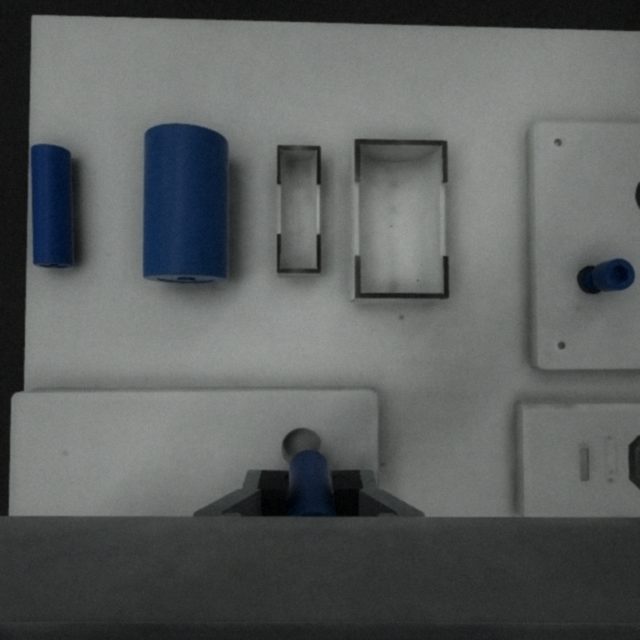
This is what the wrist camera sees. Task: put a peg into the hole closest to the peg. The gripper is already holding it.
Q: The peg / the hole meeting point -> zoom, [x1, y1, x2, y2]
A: [240, 400, 370, 530]
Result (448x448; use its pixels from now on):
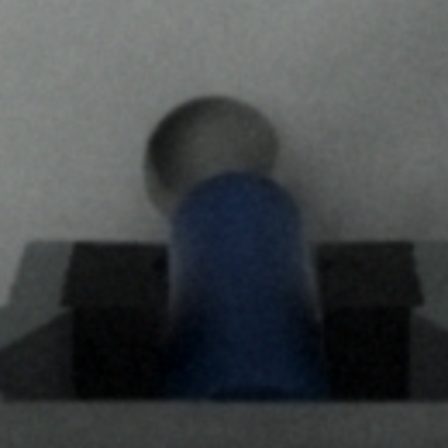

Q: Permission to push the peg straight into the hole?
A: No. Swing the peg's tail end 9° toward the top of the picture, pivoting on its leading end. Shift the peg 2.8 mm to the left and 7.6 mm toward the top of the picture. Then slide it straight in.

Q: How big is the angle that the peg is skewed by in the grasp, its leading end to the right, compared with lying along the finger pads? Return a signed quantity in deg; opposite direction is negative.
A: -2
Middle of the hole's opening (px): (214, 167)
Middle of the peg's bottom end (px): (237, 235)
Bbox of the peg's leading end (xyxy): [169, 170, 305, 299]
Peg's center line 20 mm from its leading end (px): (241, 315)
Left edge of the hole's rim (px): (143, 167)
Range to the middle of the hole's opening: 20.6 cm
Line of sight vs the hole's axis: 13°
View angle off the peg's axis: 24°

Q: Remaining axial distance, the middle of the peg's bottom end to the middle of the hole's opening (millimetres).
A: Can't tell exactly when looking along the axis: about 0 to 14 mm. A side view would help.
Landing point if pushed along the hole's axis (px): (237, 230)
